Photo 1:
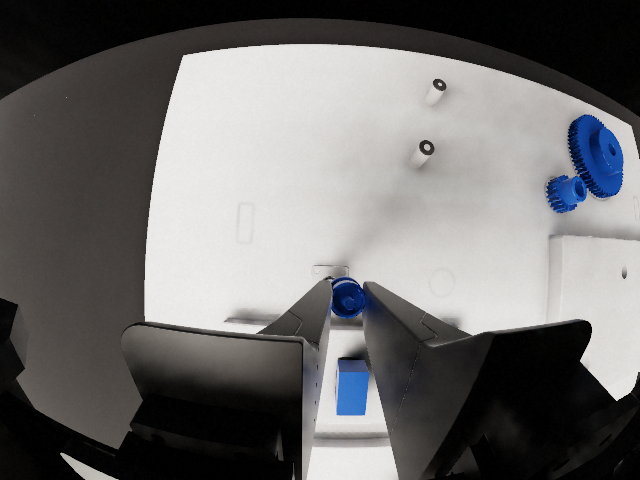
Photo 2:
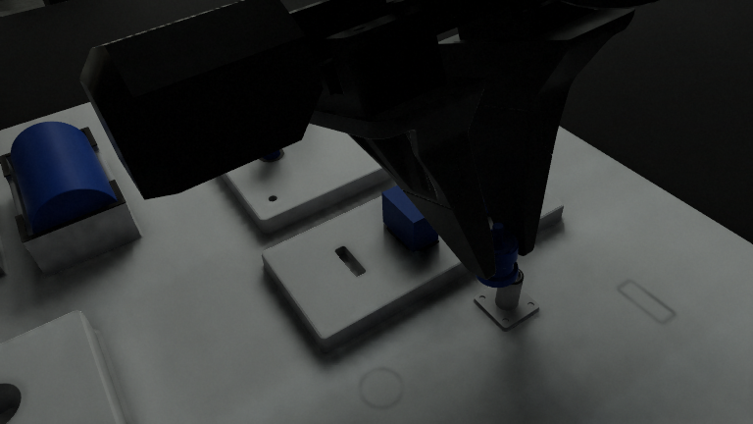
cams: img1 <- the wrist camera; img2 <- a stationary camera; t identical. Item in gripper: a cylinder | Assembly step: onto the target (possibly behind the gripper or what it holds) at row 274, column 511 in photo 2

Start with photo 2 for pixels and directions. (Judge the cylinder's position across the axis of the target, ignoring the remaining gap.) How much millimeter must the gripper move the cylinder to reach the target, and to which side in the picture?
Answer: 5 mm to the right
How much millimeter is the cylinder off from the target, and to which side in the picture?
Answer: 5 mm to the left
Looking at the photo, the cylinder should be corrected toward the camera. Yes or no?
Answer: No
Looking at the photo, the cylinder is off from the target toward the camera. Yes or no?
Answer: Yes
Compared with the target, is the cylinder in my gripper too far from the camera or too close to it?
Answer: It's too close to the camera.
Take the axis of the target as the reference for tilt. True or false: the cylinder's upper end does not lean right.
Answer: true
